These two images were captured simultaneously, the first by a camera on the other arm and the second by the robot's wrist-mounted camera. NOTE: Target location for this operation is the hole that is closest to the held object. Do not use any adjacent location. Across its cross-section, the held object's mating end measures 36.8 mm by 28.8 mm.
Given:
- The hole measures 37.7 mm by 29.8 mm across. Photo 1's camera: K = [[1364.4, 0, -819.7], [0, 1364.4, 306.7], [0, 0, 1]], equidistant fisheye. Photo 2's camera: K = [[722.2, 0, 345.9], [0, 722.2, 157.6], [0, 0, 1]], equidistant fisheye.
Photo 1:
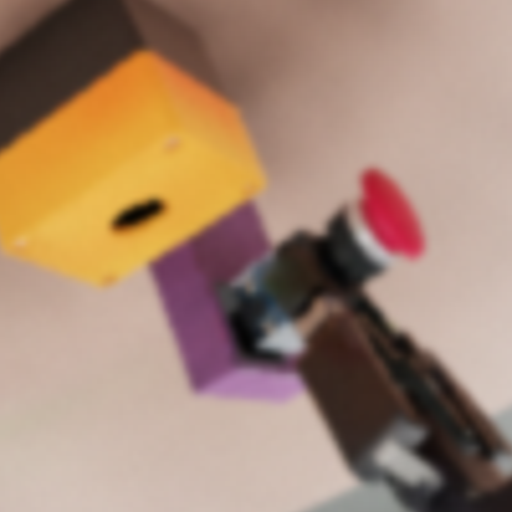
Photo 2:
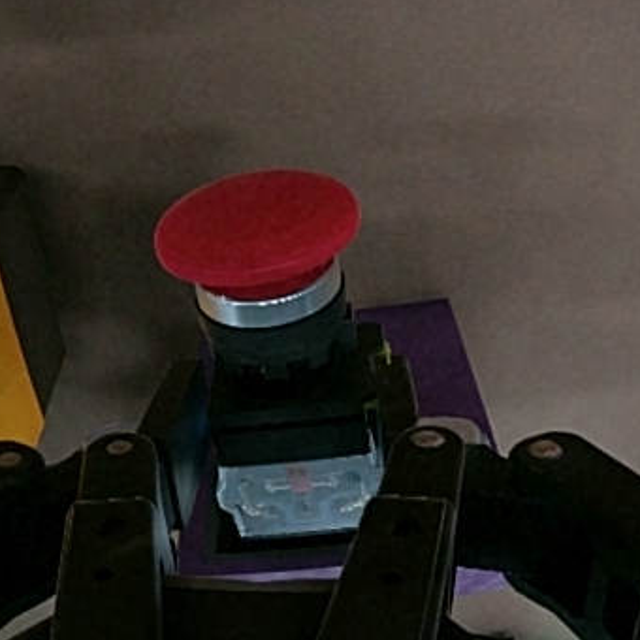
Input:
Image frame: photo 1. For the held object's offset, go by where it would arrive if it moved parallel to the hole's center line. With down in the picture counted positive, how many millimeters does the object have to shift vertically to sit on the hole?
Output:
-1.5 mm
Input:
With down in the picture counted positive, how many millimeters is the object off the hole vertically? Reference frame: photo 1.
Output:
1.5 mm
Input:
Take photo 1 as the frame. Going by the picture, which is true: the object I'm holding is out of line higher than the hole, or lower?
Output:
lower
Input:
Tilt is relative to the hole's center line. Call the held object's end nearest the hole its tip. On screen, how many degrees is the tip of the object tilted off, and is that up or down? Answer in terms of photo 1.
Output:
5.0°, down
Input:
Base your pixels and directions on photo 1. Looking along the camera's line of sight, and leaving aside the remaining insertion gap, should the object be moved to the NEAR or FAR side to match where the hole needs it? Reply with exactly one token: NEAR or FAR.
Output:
NEAR
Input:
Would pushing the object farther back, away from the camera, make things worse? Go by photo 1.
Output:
Yes
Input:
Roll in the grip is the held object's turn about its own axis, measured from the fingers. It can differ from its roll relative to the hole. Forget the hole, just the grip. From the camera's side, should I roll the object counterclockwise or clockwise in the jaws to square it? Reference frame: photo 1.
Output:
clockwise
